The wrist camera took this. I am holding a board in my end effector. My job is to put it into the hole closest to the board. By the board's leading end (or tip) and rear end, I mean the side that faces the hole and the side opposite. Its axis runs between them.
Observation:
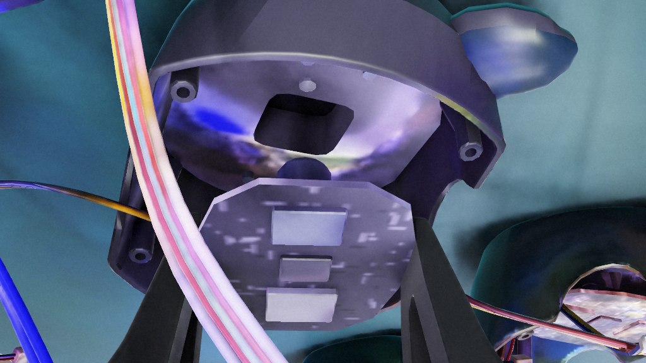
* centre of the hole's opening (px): (302, 126)
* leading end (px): (303, 170)
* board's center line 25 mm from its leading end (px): (304, 272)
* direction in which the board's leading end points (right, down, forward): [-0.02, -0.84, 0.55]
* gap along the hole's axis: 16 mm
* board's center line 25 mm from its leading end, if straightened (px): (304, 272)
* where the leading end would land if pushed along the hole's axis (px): (303, 113)
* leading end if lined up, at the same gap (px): (303, 182)
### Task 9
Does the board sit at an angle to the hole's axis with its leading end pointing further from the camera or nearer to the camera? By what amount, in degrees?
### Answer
0°
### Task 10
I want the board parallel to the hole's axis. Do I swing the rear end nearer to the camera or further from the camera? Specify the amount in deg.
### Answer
0°
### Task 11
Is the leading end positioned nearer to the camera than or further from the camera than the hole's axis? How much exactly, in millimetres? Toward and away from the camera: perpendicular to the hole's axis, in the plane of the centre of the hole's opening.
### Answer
nearer, 5 mm
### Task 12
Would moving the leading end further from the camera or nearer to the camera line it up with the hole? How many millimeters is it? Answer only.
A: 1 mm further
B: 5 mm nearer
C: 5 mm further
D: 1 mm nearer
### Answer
C
